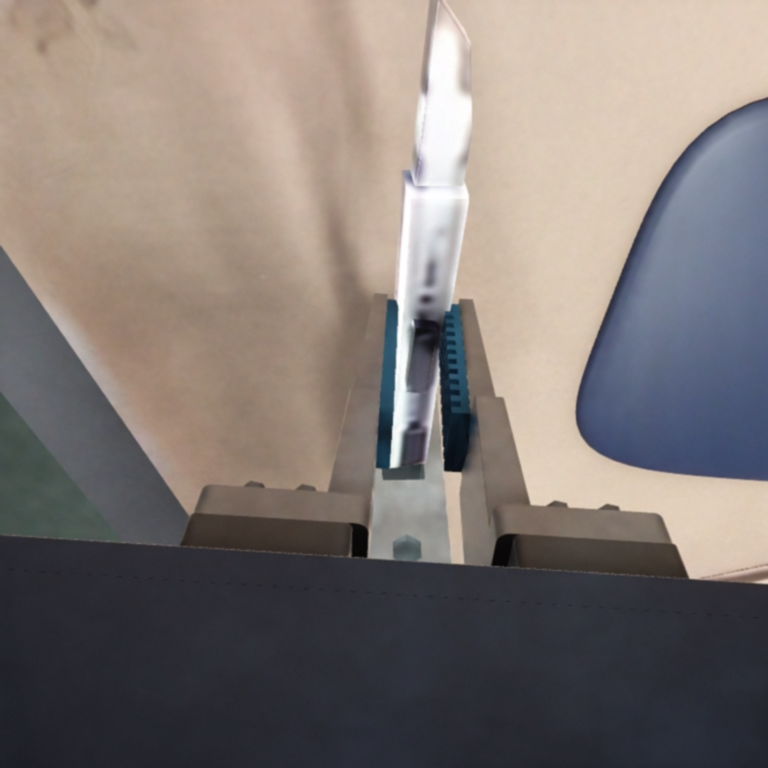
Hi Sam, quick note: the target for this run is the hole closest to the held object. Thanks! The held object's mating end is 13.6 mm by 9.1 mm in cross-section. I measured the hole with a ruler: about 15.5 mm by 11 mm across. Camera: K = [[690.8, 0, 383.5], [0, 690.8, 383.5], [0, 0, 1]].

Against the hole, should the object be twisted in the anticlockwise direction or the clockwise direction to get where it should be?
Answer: clockwise
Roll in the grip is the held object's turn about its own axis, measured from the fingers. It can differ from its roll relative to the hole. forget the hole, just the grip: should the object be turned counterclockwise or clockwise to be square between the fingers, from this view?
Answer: clockwise
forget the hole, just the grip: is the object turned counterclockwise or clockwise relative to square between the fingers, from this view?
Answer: counterclockwise
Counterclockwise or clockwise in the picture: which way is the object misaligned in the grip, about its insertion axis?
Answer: counterclockwise
